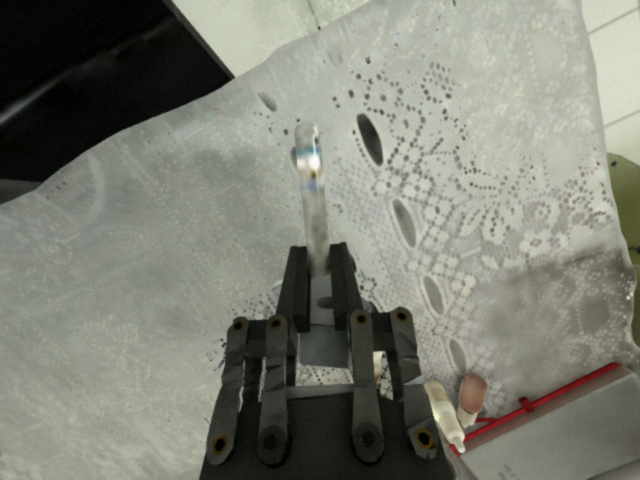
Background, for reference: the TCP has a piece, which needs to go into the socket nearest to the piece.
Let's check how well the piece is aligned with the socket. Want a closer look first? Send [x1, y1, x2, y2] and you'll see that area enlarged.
[240, 140, 420, 320]
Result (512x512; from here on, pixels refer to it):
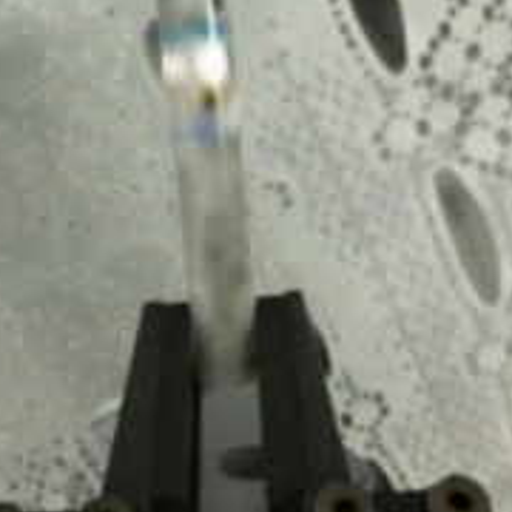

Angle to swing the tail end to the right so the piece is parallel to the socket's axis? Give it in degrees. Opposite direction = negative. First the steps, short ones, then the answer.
Leading end at [229, 373]
50 mm back along its center line: [210, 182]
If it were straight, that would be at [227, 179]
The difference has a component of 16.3 px to the left
At about 4.23 px/mm, that's 16.3 / 4.23 = 3.9 mm
Its tail end leans asin(3.9 / 50) = 4° that way, so its leading end points to the right
Answer: 4

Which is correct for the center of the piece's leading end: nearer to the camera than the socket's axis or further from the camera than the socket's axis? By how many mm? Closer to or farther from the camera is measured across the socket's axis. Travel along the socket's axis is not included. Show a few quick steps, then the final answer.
Leading end at [229, 373], socket at [250, 461]
Gap along the axis ≈ 24.6 mm
Pushed straight in, it lands at [230, 458]
Its miss has a component of 3.9 px further from the camera
Scale that way ≈ 1.95 px/mm
Offset = 3.9 / 1.95 = 2.0 mm
Answer: Further, 2.0 mm

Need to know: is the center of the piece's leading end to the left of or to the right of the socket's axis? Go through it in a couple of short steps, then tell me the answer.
Leading end at [229, 373], socket at [250, 461]
Gap along the axis ≈ 24.6 mm
Pushed straight in, it lands at [230, 458]
Its miss has a component of 19.8 px to the left
Scale that way ≈ 3.74 px/mm
Offset = 19.8 / 3.74 = 5.3 mm
Answer: Left

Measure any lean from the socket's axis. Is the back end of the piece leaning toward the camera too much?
Yes

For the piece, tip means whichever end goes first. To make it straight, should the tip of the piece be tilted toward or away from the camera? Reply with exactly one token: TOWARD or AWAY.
TOWARD
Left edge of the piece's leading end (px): [197, 375]
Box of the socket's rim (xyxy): [217, 445, 284, 480]
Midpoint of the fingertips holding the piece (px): [226, 333]
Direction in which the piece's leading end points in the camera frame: [0.09, 0.94, 0.33]
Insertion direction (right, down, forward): [0.01, 0.96, 0.27]
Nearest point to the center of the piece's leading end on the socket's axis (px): [250, 376]
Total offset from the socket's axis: 5.7 mm
